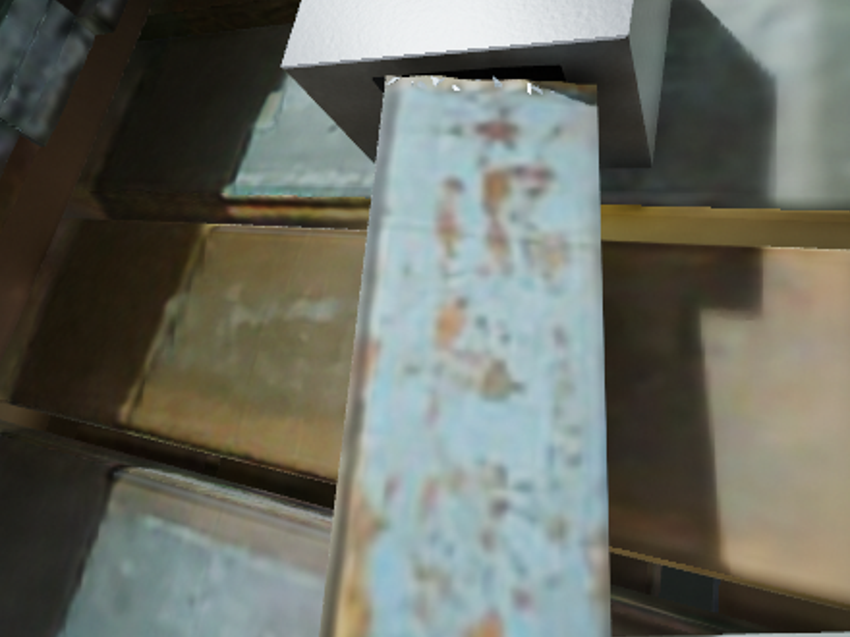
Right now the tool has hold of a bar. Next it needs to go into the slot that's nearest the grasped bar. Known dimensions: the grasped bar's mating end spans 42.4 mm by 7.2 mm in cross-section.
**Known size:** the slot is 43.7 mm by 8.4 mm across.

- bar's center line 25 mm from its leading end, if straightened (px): (467, 195)
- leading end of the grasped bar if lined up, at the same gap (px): (461, 98)
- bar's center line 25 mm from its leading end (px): (484, 193)
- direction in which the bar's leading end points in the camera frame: [0.07, -0.93, 0.36]
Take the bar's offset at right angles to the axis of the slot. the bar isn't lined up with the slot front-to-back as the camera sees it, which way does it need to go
back, away from the camera
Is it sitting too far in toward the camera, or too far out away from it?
Too far in toward the camera
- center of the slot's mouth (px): (465, 82)
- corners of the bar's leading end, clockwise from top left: (386, 71), (597, 78), (590, 100), (389, 93)
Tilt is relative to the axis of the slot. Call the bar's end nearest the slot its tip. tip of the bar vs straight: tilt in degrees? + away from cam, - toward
+5°
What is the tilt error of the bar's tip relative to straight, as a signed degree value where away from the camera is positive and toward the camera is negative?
+5°
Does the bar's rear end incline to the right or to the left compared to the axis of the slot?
right
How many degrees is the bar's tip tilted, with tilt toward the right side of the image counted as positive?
-7°
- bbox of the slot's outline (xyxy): [371, 64, 568, 98]
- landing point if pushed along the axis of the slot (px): (493, 69)
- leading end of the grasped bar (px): (490, 85)
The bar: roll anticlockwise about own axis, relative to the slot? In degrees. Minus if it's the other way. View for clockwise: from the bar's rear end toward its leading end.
-20
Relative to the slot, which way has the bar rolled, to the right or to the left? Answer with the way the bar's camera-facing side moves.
right
